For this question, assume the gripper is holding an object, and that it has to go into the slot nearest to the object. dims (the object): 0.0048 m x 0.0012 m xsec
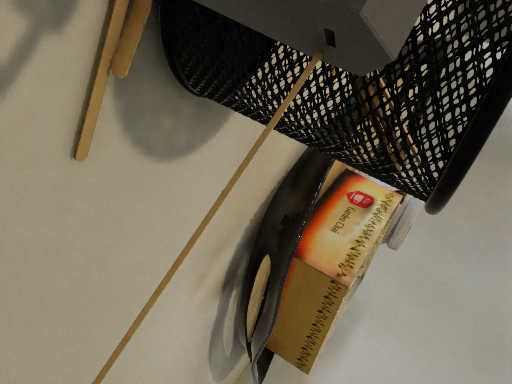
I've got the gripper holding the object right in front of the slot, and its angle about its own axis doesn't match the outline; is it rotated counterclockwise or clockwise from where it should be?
It's rotated 21° clockwise from where it should be.

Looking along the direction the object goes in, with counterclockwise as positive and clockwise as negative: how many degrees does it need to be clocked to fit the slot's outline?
21°

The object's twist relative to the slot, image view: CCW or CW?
CW

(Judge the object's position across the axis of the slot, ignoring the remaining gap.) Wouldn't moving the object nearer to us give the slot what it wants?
Yes

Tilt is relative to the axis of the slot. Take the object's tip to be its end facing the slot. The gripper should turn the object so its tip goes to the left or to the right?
So the tip goes to the left.

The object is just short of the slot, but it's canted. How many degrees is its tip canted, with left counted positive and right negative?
-5°
